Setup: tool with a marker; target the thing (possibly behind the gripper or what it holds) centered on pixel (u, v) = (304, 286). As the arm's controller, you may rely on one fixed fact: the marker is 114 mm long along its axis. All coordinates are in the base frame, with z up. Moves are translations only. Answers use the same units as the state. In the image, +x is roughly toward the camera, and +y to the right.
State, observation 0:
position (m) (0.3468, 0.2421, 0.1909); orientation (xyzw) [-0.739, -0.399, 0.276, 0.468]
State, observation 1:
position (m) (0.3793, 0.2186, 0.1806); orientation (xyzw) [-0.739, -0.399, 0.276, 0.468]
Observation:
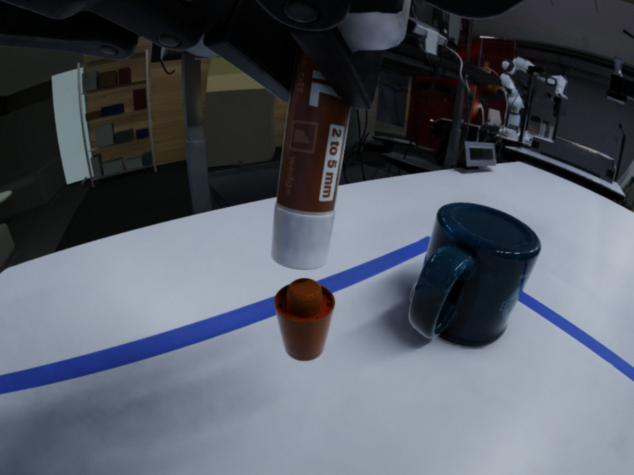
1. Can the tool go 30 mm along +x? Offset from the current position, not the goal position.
(0.0300, 0.0000, 0.0000)

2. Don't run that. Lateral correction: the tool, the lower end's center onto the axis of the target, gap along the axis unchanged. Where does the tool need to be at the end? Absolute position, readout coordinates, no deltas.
(0.3888, 0.2200, 0.1806)

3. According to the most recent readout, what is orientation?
[-0.739, -0.399, 0.276, 0.468]
